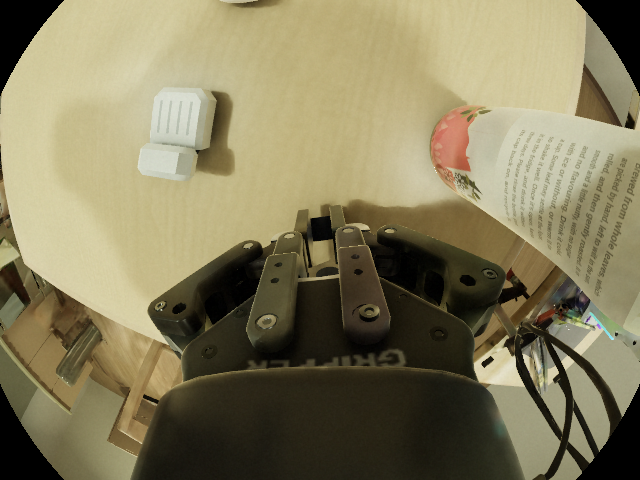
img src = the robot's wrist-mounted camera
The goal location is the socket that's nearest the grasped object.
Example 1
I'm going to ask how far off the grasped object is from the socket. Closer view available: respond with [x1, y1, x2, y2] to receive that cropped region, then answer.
[280, 210, 380, 310]
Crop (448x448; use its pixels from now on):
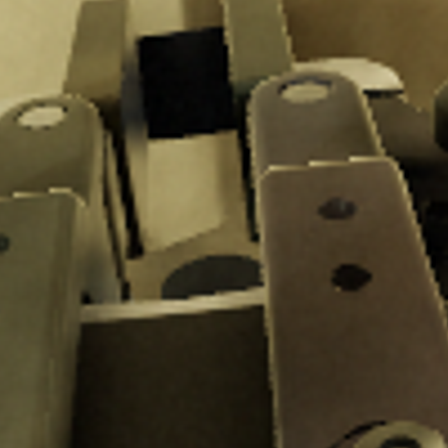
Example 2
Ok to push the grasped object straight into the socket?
Not yet. Swing the grasped object's tail end 24.7° to the near side, pivoting on its leading end. Move the grasped object 7 mm to the near side. Then push it straight in.
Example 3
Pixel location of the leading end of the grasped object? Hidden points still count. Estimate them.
x=197, y=133
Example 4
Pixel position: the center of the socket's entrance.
x=216, y=286
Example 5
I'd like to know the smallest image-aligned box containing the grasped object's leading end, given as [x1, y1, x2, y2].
[143, 125, 251, 141]
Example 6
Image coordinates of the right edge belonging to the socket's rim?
x=272, y=278
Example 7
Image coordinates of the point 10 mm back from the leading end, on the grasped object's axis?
x=188, y=64
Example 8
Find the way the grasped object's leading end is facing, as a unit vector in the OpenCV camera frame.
[0.14, 0.99, 0.05]
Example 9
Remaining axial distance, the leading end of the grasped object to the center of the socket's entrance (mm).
22 mm
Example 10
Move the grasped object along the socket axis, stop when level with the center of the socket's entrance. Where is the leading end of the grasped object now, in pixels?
x=215, y=258
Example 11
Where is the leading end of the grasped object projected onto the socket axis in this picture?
x=198, y=158
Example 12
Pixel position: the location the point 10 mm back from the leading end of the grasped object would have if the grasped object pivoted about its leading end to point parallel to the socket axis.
x=188, y=70
